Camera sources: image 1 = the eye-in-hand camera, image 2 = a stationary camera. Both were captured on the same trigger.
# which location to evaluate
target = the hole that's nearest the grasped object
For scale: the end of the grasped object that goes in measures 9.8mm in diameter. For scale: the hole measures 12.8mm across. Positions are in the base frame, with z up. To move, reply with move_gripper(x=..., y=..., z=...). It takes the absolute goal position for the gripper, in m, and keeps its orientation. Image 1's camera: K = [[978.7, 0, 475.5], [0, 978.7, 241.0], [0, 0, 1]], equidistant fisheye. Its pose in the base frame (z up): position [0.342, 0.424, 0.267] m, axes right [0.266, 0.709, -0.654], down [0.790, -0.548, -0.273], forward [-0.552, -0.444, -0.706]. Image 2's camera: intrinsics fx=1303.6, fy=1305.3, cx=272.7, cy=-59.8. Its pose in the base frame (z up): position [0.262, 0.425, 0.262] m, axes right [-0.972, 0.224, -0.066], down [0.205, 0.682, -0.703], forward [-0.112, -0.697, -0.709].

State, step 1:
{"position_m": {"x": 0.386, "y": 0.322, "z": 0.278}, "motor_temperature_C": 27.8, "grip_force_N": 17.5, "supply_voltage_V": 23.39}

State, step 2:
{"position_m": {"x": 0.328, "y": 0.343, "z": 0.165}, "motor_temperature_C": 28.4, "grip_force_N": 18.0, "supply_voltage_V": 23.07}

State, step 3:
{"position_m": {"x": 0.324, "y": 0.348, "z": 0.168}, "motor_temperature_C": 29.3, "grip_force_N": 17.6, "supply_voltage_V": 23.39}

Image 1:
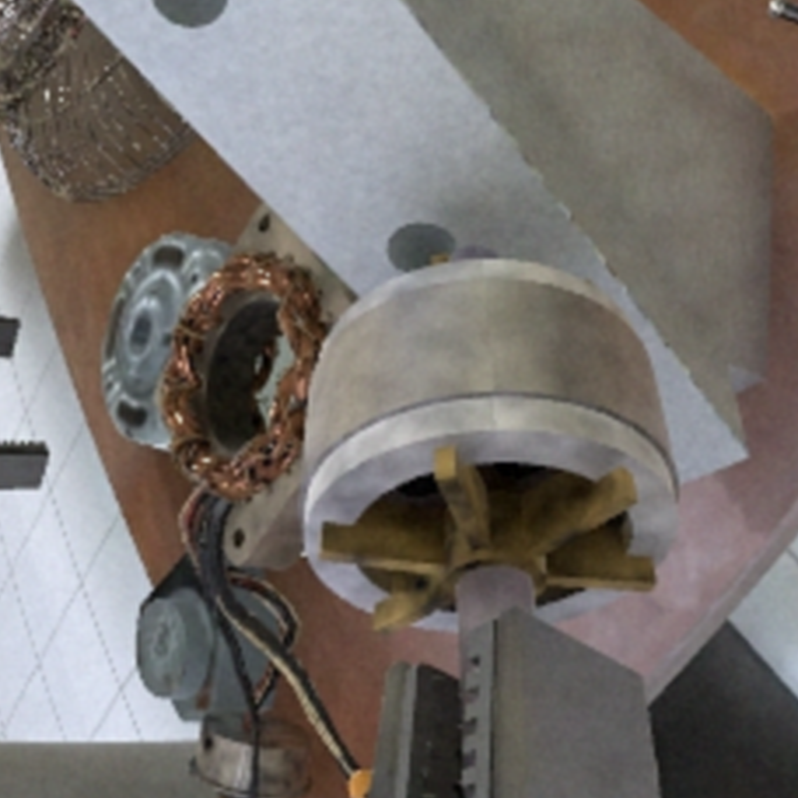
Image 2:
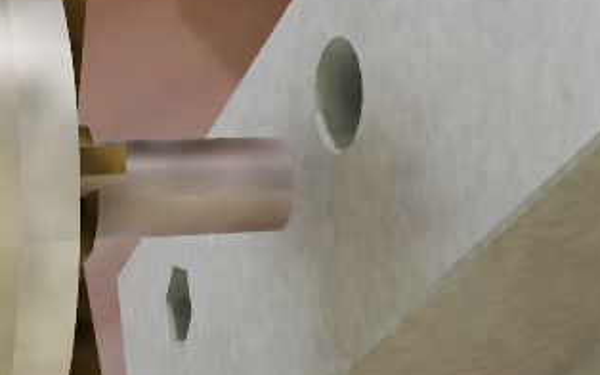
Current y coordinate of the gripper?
0.348 m
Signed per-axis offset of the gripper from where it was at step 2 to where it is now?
{"x": -0.004, "y": 0.005, "z": 0.003}
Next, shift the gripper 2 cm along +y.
move_gripper(x=0.324, y=0.368, z=0.168)
